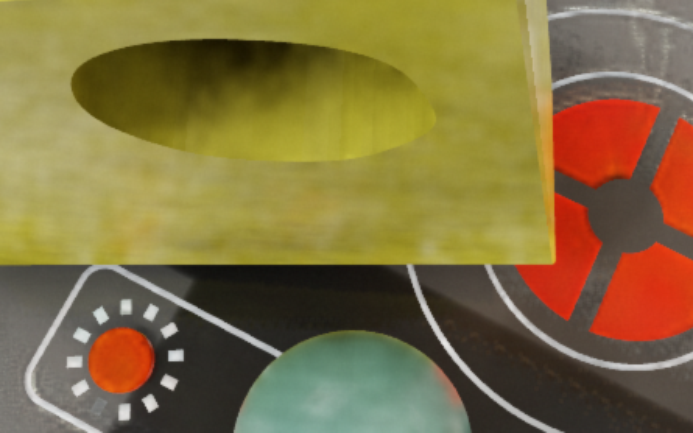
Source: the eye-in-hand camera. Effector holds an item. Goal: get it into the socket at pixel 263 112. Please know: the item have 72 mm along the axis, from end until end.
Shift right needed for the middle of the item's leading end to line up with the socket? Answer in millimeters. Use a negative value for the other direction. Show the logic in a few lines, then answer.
Leading end at (357, 330), socket at (263, 112)
Gap along the axis ≈ 16.0 mm
Pushed straight in, it lands at (363, 175)
Its miss has a component of 101.7 px right
Scale that way ≈ 10.71 px/mm
Offset = 101.7 / 10.71 = 9.5 mm
=> -9.5
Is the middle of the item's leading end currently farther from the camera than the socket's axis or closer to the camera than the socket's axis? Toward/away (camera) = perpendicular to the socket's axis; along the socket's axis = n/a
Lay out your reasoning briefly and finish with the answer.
Leading end at (357, 330), socket at (263, 112)
Gap along the axis ≈ 16.0 mm
Pushed straight in, it lands at (363, 175)
Its miss has a component of 55.9 px farther from the camera
Scale that way ≈ 3.08 px/mm
Offset = 55.9 / 3.08 = 18.1 mm
=> Farther
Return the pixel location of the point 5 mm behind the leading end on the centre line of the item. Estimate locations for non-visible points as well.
(355, 382)
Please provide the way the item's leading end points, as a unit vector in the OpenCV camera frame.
[0.03, -0.97, 0.23]
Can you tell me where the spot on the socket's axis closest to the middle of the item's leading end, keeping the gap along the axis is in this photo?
(249, 307)
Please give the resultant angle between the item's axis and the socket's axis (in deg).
1°
